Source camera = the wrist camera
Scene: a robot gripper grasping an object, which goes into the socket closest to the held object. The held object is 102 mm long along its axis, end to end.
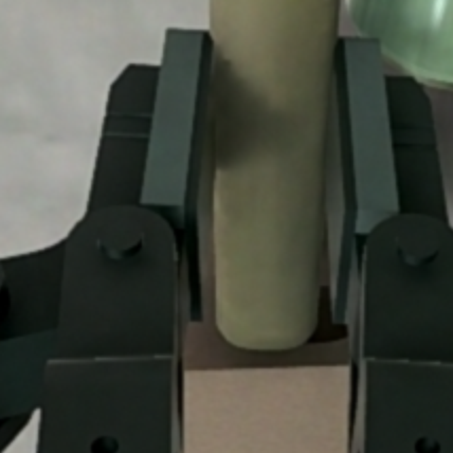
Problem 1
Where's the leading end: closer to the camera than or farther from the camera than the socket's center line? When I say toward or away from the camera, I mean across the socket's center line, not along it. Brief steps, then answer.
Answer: Leading end at (266, 324), socket at (313, 314)
Gap along the axis ≈ 1.4 mm
Pushed straight in, it lands at (267, 329)
Its miss has a component of 8.9 px closer to the camera
Scale that way ≈ 4.02 px/mm
Offset = 8.9 / 4.02 = 2.2 mm
Final answer: Closer

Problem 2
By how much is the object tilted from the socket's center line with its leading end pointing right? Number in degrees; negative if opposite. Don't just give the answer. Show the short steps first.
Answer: Leading end at (266, 324)
50 mm back along its center line: (272, 96)
If it were straight, that would be at (231, 97)
The difference has a component of 41.3 px right
At about 6.81 px/mm, that's 41.3 / 6.81 = 6.1 mm
Its tail end leans asin(6.1 / 50) = 7° that way, so its leading end points left
Final answer: -7

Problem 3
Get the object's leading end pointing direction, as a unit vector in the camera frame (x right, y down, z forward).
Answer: [-0.10, 0.69, 0.72]
